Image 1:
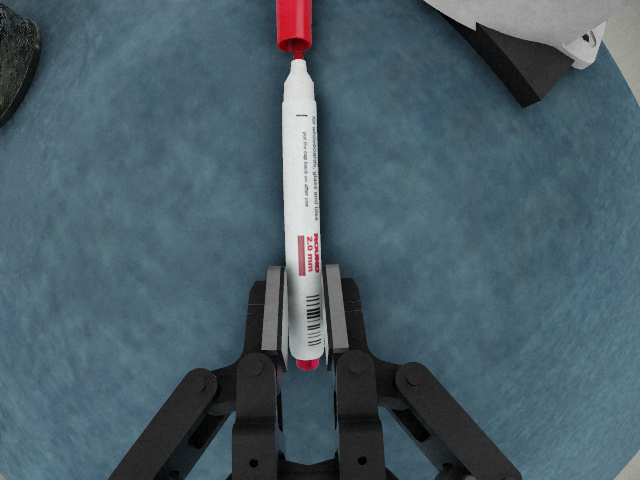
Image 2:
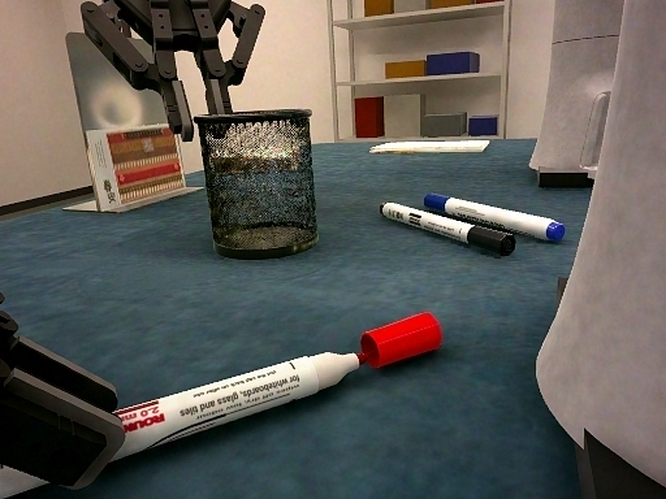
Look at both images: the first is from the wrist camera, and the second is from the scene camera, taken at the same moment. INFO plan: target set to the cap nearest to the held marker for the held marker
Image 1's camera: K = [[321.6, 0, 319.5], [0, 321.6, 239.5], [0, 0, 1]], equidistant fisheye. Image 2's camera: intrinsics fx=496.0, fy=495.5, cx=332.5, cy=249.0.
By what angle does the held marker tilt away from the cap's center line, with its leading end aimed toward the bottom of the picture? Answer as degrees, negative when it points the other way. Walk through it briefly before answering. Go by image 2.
Leading end at [367, 356]
50 mm back along its center line: [251, 392]
If it were straight, that would be at [252, 396]
The difference has a component of 3.4 px toward the top of the picture
At about 2.8 px/mm, that's 3.4 / 2.8 = 1.2 mm
Its rear end leans asin(1.2 / 50) = 1° that way, so its leading end points toward the bottom of the picture
So: 1

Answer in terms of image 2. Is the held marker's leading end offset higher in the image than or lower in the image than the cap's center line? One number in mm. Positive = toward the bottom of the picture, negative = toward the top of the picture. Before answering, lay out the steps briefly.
Leading end at [367, 356], cap at [370, 350]
Gap along the axis ≈ 2.3 mm
Pushed straight in, it lands at [372, 355]
Its miss has a component of 5.5 px toward the bottom of the picture
Scale that way ≈ 2.47 px/mm
Offset = 5.5 / 2.47 = 2.2 mm
So: 2.2

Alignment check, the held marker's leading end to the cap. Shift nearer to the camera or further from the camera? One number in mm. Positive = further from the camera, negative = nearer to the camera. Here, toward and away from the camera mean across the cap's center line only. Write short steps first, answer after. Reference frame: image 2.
Image 2: leading end at [367, 356], cap at [370, 350]
Image 1: leading end at [298, 51], cap at [294, 45]
Let g be the gap along the axis, d the offset away from image 2's camera, and s the offset downward in image 2
s ≈ 2.2 mm
In image 2 it looks 1.8 mm out along the axis: 0.89 g + 0.46 d = 1.8
In image 1 it looks 1.7 mm across the axis (right is positive): -0.82 d + 0.57 s = 1.7
Solving: g = 2.3 mm, d = -0.5 mm
So: 0.5
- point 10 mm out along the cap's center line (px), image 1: [294, 64]
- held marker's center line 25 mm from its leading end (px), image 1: [299, 100]
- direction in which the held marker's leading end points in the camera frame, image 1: [-0.03, -1.00, -0.08]
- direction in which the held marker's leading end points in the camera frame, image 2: [0.88, -0.17, 0.45]
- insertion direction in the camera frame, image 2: [0.87, -0.19, 0.45]
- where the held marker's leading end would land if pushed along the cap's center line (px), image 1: [298, 46]

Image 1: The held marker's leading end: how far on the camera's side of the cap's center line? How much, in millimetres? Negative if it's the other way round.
-1.5

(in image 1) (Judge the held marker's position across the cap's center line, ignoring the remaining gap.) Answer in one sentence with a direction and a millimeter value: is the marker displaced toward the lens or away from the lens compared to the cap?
It is displaced 1.5 mm away from the lens.
